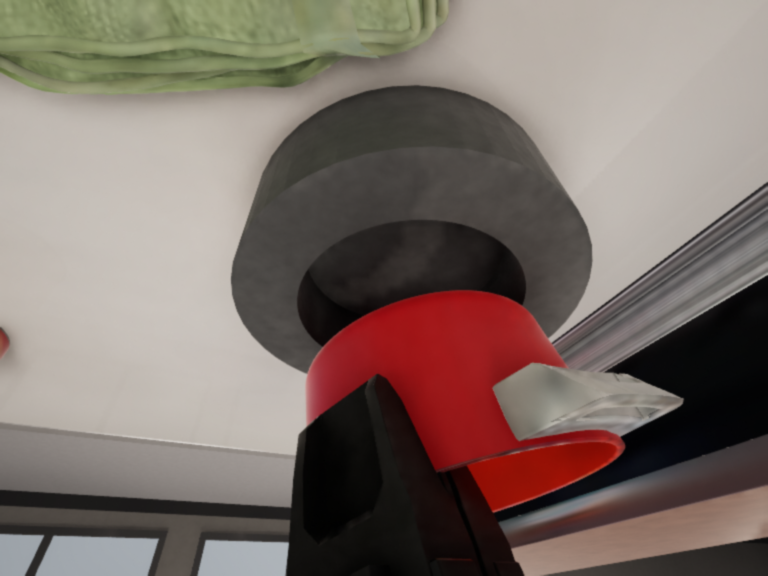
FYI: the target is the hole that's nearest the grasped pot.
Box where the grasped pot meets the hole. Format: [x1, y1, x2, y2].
[190, 130, 600, 540]
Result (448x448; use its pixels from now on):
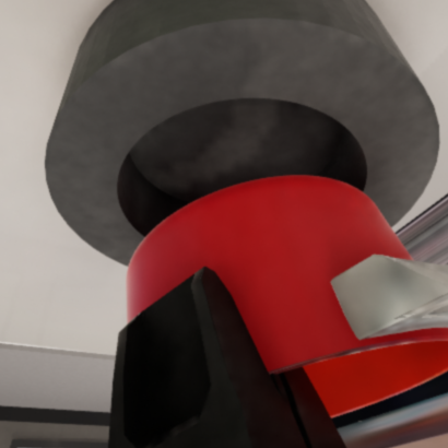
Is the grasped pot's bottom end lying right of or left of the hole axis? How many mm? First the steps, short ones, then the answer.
Leading end at (250, 247), hole at (241, 197)
Gap along the axis ≈ 17.5 mm
Pushed straight in, it lands at (245, 204)
Its miss has a component of 3.2 px right
Scale that way ≈ 2.86 px/mm
Offset = 3.2 / 2.86 = 1.1 mm
So: Right, 1.1 mm
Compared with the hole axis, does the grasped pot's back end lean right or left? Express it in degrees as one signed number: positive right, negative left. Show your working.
Leading end at (250, 247)
30 mm back along its center line: (279, 339)
If it were straight, that would be at (261, 340)
The difference has a component of 18.0 px right
At about 3.61 px/mm, that's 18.0 / 3.61 = 5.0 mm
Its back end leans asin(5.0 / 30) = 10° that way, so its leading end points left
So: +10
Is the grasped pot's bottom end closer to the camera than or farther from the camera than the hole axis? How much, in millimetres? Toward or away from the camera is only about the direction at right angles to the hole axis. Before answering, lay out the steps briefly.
Leading end at (250, 247), hole at (241, 197)
Gap along the axis ≈ 17.5 mm
Pushed straight in, it lands at (245, 204)
Its miss has a component of 8.0 px farther from the camera
Scale that way ≈ 1.76 px/mm
Offset = 8.0 / 1.76 = 4.5 mm
So: Farther, 4.5 mm
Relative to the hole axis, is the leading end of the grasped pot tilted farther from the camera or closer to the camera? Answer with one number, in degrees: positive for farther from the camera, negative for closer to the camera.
-4
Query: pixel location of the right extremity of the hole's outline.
(365, 183)
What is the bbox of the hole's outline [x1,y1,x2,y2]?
[117, 98, 367, 259]
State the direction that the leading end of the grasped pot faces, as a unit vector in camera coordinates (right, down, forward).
[-0.21, -0.75, 0.62]
